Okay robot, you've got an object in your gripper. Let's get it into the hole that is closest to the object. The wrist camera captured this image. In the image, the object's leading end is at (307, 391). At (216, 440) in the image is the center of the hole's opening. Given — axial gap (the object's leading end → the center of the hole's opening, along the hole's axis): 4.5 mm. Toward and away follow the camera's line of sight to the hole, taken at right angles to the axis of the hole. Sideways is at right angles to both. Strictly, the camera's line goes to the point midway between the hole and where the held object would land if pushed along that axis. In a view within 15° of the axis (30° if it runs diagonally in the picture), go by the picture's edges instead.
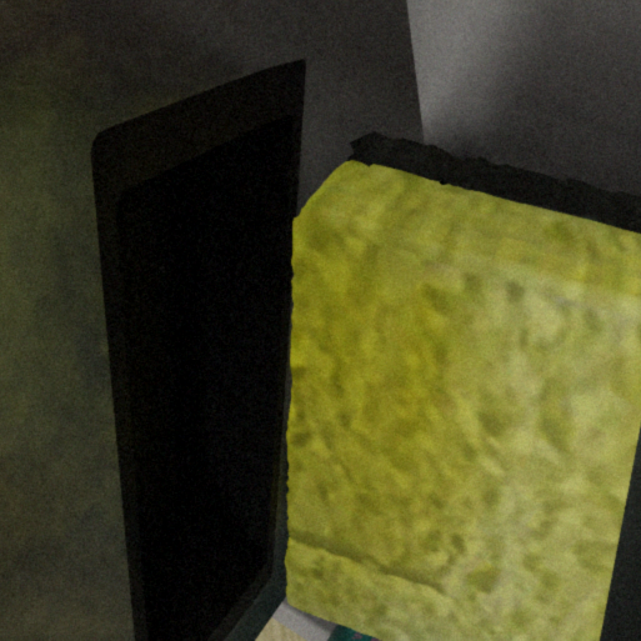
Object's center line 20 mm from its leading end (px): (451, 436)
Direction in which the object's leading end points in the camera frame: [-0.95, -0.26, 0.15]
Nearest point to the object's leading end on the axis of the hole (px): (247, 455)
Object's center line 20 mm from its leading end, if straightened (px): (444, 451)
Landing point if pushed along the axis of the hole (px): (279, 378)
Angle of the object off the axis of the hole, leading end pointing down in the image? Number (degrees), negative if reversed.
6
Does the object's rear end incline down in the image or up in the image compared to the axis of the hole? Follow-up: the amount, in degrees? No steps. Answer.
6° up
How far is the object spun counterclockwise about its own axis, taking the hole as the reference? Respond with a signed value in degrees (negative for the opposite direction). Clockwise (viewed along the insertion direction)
4
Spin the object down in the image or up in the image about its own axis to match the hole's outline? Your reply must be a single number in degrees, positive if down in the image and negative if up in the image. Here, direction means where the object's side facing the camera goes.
-4
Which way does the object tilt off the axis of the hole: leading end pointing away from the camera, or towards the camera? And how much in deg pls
5° towards
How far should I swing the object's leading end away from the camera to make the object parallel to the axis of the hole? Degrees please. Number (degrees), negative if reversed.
5
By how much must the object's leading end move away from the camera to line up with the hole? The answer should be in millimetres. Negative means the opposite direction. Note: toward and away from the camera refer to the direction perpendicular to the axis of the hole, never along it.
-8.3
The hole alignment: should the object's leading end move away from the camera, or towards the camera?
Towards
